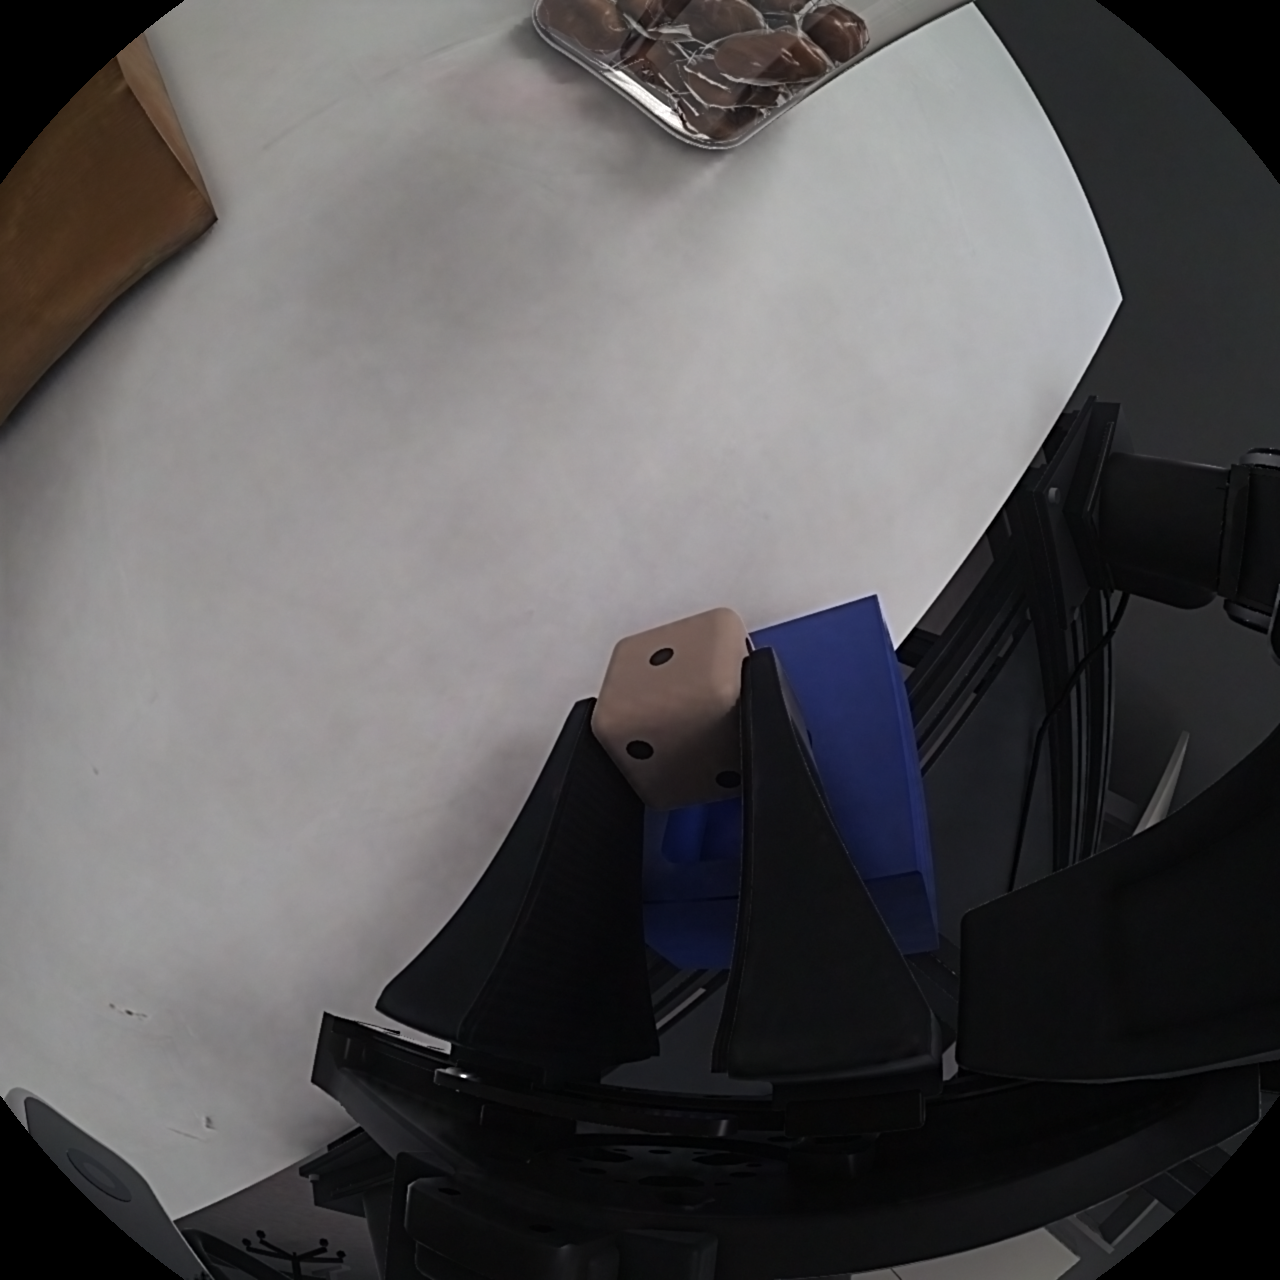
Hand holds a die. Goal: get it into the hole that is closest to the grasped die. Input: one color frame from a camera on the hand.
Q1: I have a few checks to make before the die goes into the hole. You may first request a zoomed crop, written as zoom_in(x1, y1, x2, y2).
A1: zoom_in(570, 660, 900, 990)
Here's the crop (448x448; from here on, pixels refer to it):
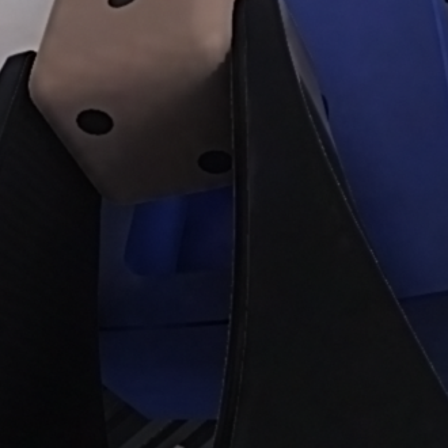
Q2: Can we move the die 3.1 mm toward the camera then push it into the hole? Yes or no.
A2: No. Tilt the die's tail end 3.0° left, pivoting on its leading end. Twist it 5.2° clockwise, as seen from its tail end. Then make that move, and guide it straight in.
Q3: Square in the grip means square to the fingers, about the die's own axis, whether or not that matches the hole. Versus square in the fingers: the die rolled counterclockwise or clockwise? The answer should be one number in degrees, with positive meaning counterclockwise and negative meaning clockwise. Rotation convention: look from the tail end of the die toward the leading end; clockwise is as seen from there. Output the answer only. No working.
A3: 1.7
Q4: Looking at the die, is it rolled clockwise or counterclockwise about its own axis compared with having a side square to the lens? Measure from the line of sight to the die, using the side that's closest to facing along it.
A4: clockwise
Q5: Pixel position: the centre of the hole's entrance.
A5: [228, 180]
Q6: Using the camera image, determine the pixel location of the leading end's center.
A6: [200, 132]
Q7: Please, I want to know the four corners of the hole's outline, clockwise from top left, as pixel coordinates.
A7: [154, 122], [328, 83], [325, 254], [117, 278]
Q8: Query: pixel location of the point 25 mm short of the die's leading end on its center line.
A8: [138, 21]
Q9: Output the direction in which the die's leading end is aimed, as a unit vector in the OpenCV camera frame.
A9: [0.44, 0.77, 0.47]
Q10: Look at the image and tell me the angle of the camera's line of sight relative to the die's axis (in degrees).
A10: 47.1°
